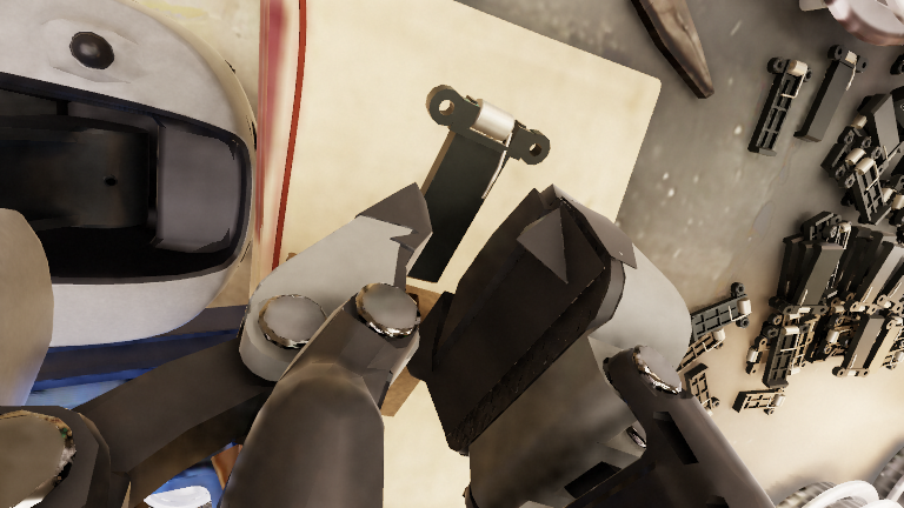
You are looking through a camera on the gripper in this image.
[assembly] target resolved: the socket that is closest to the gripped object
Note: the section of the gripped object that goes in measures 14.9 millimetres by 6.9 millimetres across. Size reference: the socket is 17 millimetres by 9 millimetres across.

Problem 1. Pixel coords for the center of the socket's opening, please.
(392, 298)
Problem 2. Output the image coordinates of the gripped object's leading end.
(408, 273)
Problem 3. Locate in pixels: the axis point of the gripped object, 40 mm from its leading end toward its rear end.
(478, 142)
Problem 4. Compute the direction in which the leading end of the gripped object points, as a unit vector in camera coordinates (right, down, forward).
[-0.45, 0.78, 0.43]
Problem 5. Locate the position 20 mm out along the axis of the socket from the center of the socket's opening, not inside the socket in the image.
(422, 246)
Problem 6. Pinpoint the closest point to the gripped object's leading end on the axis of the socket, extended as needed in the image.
(406, 273)
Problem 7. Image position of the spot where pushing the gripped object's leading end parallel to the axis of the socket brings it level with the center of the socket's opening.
(393, 298)
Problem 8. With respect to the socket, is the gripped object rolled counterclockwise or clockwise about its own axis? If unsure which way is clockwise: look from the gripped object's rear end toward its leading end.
counterclockwise
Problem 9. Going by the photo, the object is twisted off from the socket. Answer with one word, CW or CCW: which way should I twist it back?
CW
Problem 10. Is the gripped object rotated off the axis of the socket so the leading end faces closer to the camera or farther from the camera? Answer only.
closer
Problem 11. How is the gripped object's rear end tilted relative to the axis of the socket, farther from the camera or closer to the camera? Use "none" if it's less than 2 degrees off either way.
farther
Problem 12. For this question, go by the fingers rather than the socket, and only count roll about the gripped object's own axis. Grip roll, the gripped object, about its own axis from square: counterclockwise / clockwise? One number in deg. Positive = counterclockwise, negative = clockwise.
10
